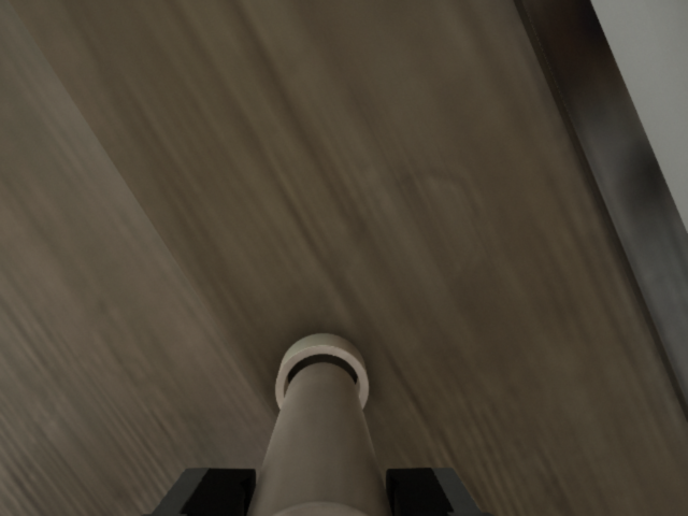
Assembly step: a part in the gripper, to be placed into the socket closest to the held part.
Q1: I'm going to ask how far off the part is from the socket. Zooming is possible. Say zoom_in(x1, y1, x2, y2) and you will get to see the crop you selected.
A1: zoom_in(220, 216, 520, 516)
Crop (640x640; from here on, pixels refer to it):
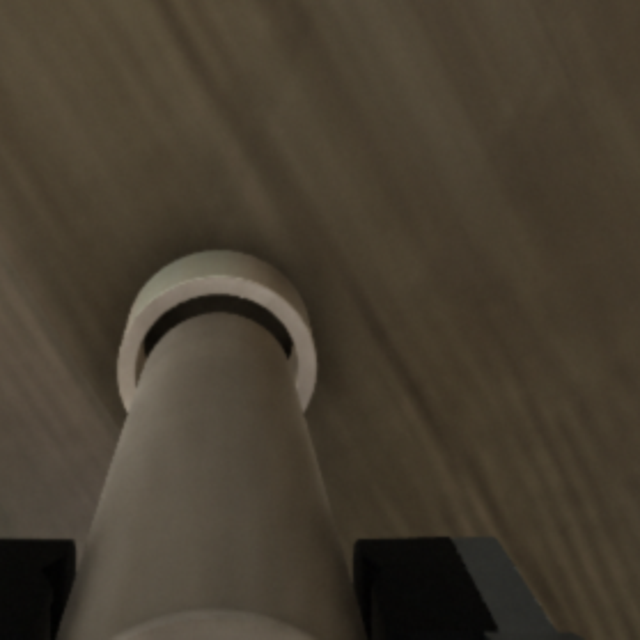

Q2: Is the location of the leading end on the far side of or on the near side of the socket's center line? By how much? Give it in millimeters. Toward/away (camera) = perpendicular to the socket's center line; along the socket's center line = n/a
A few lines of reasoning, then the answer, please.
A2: Leading end at (216, 389), socket at (217, 371)
Gap along the axis ≈ 7.2 mm
Pushed straight in, it lands at (217, 369)
Its miss has a component of 2.0 px to the near side
Scale that way ≈ 4.64 px/mm
Offset = 2.0 / 4.64 = 0.4 mm
=> near side, 0.4 mm

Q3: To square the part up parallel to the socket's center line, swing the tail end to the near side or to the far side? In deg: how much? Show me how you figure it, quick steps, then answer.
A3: Leading end at (216, 389)
50 mm back along its center line: (211, 535)
If it were straight, that would be at (210, 608)
The difference has a component of 67.7 px to the near side
At about 7.16 px/mm, that's 67.7 / 7.16 = 9.5 mm
Its tail end leans asin(9.5 / 50) = 11° that way, so its leading end points to the far side
=> far side, 11°

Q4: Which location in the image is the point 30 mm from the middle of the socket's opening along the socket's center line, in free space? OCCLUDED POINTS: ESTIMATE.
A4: (214, 469)
